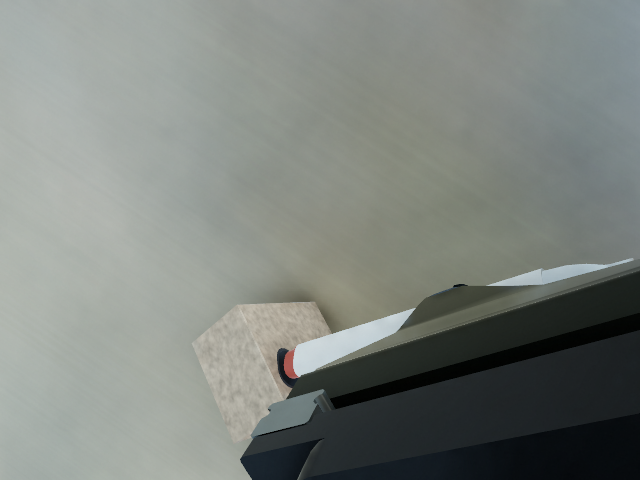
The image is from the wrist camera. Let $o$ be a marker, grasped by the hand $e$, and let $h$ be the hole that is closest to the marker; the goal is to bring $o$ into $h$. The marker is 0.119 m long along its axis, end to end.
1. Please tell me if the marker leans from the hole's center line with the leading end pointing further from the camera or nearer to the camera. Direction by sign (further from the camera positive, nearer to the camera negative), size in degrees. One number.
9
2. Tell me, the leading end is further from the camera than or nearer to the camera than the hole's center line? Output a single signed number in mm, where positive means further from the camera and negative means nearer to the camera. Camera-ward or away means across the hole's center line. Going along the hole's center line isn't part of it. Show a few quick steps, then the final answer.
Leading end at (291, 365), hole at (291, 369)
Gap along the axis ≈ 5.1 mm
Pushed straight in, it lands at (282, 372)
Its miss has a component of 9.8 px nearer to the camera
Scale that way ≈ 1.57 px/mm
Offset = 9.8 / 1.57 = 6.2 mm
Final answer: -6.2
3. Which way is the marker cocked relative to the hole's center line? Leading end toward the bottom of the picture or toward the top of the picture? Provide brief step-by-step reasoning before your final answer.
Leading end at (291, 365)
30 mm back along its center line: (357, 347)
If it were straight, that would be at (351, 322)
The difference has a component of 23.3 px toward the bottom of the picture
At about 3.01 px/mm, that's 23.3 / 3.01 = 7.7 mm
Its tail end leans asin(7.7 / 30) = 15° that way, so its leading end points toward the top of the picture
Final answer: up
